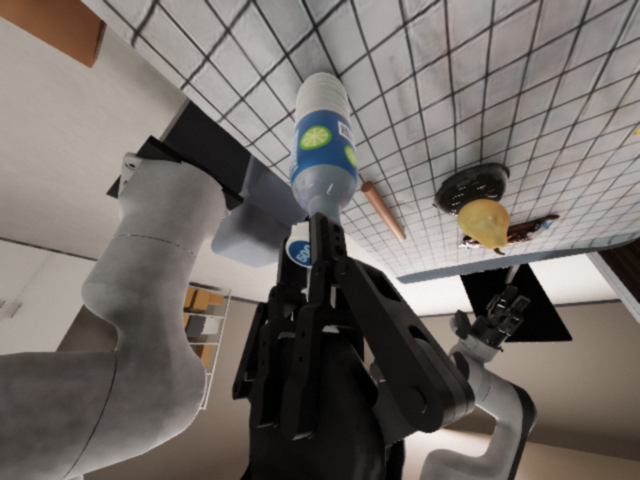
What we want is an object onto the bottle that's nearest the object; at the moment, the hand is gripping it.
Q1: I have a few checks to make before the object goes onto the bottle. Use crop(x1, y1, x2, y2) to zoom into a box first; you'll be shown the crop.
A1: crop(270, 190, 370, 290)
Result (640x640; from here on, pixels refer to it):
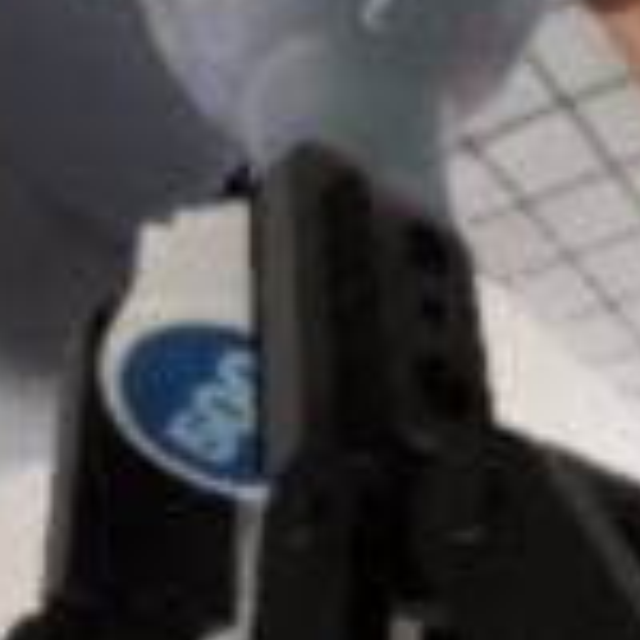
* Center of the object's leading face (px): x=269, y=308
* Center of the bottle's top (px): x=351, y=224
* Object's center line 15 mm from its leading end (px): x=232, y=396
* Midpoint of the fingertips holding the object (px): x=243, y=313
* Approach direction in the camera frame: [-0.01, -0.87, 0.50]
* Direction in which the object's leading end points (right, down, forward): [0.24, -0.65, 0.72]
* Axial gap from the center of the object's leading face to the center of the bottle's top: 12.3 mm
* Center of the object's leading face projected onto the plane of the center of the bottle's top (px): x=270, y=223
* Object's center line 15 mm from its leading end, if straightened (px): x=267, y=423
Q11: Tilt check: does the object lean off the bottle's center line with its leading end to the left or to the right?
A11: Right
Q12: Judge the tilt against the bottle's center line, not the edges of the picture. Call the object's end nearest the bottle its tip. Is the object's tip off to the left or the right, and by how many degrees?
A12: The right, 14°
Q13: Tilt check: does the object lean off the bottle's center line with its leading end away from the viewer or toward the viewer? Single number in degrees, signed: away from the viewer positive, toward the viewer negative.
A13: 18
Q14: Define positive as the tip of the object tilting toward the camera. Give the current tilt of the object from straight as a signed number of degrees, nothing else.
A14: -18
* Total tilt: 23°
